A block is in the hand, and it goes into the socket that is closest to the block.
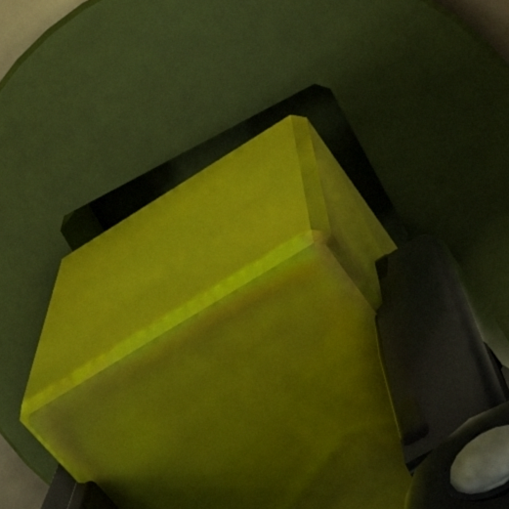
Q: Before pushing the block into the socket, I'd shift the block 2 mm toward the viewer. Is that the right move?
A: Not yet. That move goes the wrong way. Tilt the block's back end 4° to the left and 11° toward the viewer, pivoting on its leading end. Turn it 5° clockwise, as seen from its back end. Shift the block 2 mm away from the viewer. Then guide it straight in.
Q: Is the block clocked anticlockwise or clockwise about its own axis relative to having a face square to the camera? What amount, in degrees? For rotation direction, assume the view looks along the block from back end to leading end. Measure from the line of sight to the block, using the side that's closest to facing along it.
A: 30° anticlockwise
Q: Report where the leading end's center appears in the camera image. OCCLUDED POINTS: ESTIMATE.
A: (256, 292)
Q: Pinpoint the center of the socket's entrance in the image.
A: (261, 280)
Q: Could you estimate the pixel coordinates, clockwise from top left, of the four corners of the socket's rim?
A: (54, 220), (326, 76), (463, 338), (201, 467)
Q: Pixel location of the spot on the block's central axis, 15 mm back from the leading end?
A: (262, 369)
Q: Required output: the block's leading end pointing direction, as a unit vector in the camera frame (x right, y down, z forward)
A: [-0.04, -0.43, 0.90]
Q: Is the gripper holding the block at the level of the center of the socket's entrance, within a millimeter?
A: No
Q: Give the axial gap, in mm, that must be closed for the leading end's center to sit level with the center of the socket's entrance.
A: 10 mm
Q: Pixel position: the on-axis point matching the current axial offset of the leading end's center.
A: (259, 307)
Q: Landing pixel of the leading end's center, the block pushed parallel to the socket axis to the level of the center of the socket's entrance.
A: (258, 267)
